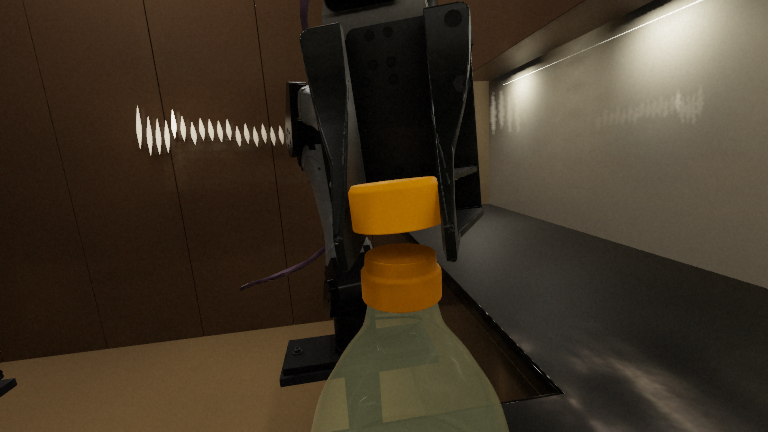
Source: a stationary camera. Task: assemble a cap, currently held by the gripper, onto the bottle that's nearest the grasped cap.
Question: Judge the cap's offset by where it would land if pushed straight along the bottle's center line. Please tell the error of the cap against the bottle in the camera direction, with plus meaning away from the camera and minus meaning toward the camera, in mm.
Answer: -3.3 mm
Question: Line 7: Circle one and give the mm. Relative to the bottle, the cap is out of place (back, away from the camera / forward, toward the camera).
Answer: Forward, toward the camera, 3.3 mm
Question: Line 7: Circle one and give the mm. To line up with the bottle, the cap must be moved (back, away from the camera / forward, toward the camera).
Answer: Back, away from the camera, 3.3 mm
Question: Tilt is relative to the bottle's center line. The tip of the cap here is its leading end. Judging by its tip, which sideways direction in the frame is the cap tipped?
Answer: Right
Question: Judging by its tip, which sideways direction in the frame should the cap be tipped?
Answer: Left
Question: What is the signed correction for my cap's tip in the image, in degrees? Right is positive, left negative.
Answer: -3°
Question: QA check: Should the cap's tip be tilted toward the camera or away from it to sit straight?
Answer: The tip should be tilted 3° away from the camera.
